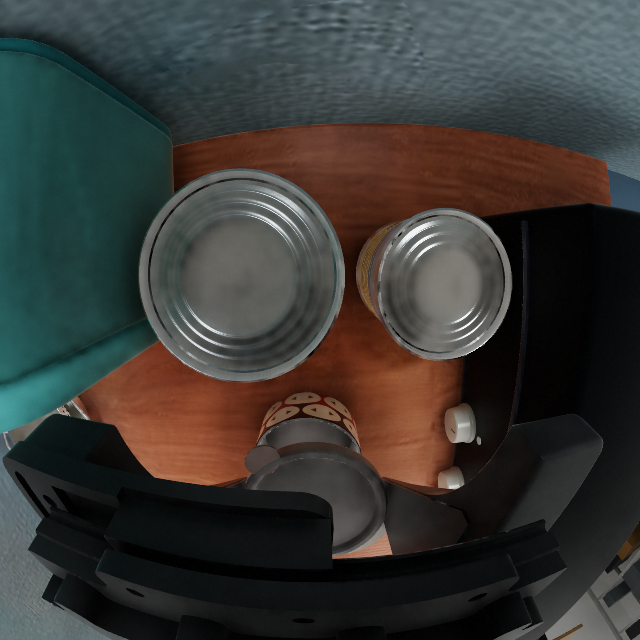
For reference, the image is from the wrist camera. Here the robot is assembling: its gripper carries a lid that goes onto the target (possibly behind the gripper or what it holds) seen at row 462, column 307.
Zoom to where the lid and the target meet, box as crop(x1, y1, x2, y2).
crop(210, 290, 470, 550)
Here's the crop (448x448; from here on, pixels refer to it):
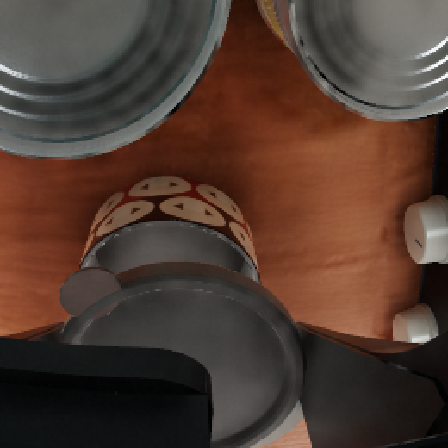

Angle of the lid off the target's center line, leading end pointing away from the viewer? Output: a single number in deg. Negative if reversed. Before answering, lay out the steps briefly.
Leading end at [180, 363]
10 mm back along its center line: [179, 385]
If it were straight, that would be at [180, 389]
The difference has a component of 3.8 px toward the viewer
At about 2.38 px/mm, that's 3.8 / 2.38 = 1.6 mm
Its back end leans asin(1.6 / 10) = 9° that way, so its leading end points away from the viewer
Answer: 9

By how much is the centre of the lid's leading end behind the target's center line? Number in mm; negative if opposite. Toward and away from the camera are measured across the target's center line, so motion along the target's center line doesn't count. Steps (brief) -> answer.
Leading end at [180, 363], target at [168, 297]
Gap along the axis ≈ 36.5 mm
Pushed straight on, it lands at [181, 286]
Its miss has a component of 11.4 px toward the viewer
Scale that way ≈ 2.27 px/mm
Offset = 11.4 / 2.27 = 5.0 mm
Answer: -5.0

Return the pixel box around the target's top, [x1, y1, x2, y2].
[75, 218, 262, 360]

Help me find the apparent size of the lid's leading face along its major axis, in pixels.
240

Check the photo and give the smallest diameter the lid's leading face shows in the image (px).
184

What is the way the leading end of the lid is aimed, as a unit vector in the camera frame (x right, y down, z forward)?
[0.00, -0.06, 1.00]

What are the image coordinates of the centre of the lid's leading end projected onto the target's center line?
[164, 374]
